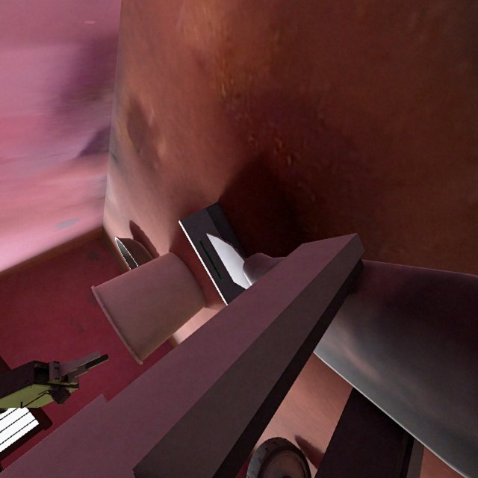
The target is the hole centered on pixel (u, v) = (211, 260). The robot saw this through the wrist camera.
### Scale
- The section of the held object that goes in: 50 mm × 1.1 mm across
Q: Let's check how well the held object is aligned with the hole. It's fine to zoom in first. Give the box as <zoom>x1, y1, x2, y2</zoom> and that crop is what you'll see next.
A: <zoom>190, 200, 300, 310</zoom>
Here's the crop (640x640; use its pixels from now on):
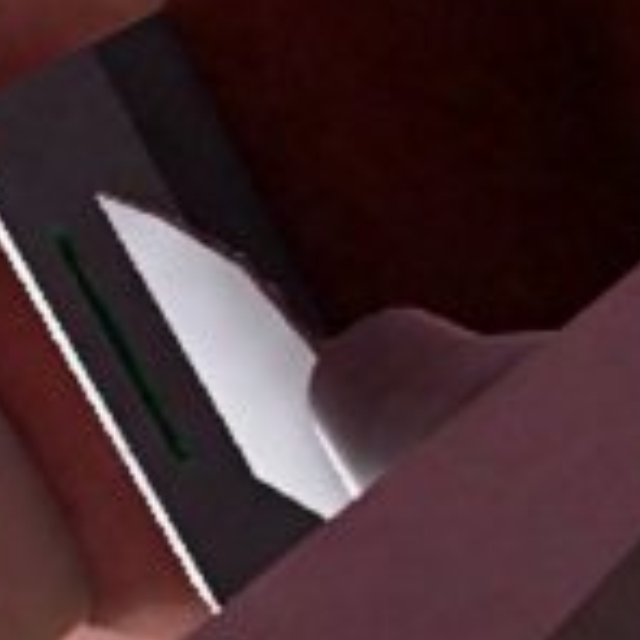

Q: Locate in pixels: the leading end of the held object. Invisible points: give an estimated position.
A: (180, 337)

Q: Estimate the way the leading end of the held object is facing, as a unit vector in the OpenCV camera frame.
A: [-0.28, -0.02, 0.96]

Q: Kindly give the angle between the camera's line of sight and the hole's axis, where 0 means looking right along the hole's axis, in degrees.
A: 12 deg

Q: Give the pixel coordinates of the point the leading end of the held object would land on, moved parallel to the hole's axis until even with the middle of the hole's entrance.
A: (109, 300)

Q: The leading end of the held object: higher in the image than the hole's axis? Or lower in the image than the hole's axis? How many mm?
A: higher, 9.6 mm

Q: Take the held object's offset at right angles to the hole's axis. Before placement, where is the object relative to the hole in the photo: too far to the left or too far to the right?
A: It's too far to the left.
